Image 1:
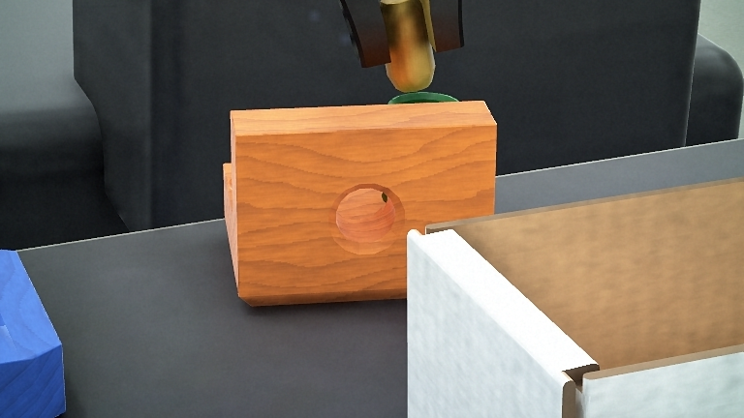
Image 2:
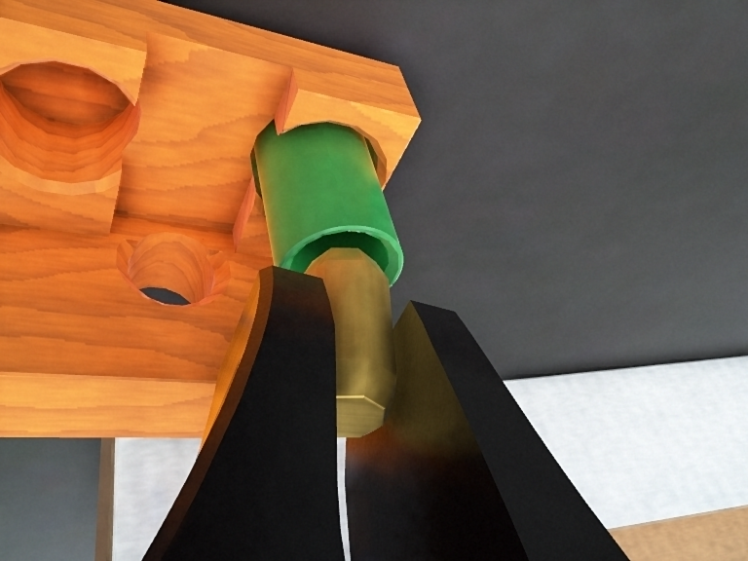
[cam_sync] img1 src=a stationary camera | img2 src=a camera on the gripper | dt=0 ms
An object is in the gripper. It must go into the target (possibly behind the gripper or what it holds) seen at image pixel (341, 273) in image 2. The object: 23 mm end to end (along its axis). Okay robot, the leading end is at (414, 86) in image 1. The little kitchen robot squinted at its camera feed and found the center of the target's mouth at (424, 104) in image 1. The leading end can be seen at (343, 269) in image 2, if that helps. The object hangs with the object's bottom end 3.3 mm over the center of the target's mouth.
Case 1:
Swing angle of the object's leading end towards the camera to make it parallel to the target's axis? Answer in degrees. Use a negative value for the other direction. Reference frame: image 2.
6

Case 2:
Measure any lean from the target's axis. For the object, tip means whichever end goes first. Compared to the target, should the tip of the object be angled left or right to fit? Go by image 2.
Left.

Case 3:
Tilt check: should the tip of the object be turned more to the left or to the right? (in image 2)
left

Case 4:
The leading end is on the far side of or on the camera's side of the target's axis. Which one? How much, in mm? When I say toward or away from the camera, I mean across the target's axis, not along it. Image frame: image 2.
camera's side, 4.6 mm
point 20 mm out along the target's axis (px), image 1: (426, 25)
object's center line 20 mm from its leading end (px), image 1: (399, 9)
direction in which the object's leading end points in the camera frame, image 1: [0.18, 0.90, 0.40]
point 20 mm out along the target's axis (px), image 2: (371, 396)
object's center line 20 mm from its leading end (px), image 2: (346, 396)
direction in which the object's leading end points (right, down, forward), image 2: [-0.05, -0.71, 0.70]
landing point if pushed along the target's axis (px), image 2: (339, 251)
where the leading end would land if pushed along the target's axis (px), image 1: (414, 98)
